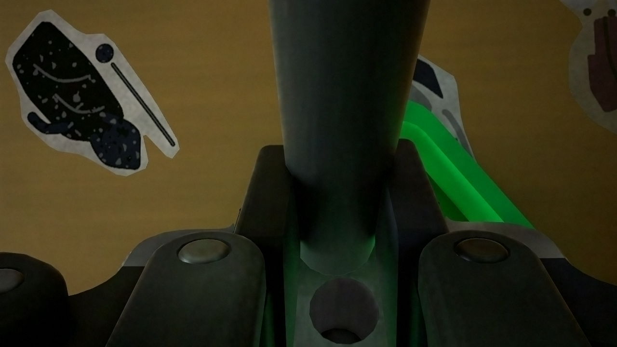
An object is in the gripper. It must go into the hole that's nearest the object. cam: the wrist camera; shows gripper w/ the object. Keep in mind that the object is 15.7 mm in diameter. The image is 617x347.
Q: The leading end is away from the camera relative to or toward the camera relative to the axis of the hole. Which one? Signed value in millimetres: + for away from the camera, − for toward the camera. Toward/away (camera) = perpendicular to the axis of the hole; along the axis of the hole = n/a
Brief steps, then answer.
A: Leading end at (334, 239), hole at (344, 310)
Gap along the axis ≈ 32.0 mm
Pushed straight in, it lands at (329, 302)
Its miss has a component of 6.1 px away from the camera
Scale that way ≈ 3.92 px/mm
Offset = 6.1 / 3.92 = 1.6 mm
Final answer: 1.6

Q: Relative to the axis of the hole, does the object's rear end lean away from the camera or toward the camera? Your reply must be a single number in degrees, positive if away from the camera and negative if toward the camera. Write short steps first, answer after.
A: Leading end at (334, 239)
50 mm back along its center line: (341, 105)
If it were straight, that would be at (347, 63)
The difference has a component of 40.5 px toward the camera
At about 5.72 px/mm, that's 40.5 / 5.72 = 7.1 mm
Its rear end leans asin(7.1 / 50) = 8° that way, so its leading end points away from the camera
Final answer: -8

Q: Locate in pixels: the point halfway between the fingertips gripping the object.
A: (336, 198)

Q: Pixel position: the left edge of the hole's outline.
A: (309, 306)

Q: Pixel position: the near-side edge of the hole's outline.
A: (341, 344)

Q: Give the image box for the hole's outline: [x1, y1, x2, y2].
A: [309, 277, 378, 344]

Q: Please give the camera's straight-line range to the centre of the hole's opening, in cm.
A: 15.5 cm

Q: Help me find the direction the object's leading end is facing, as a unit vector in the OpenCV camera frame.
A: [0.02, 0.44, 0.90]

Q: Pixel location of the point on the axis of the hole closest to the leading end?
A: (352, 248)
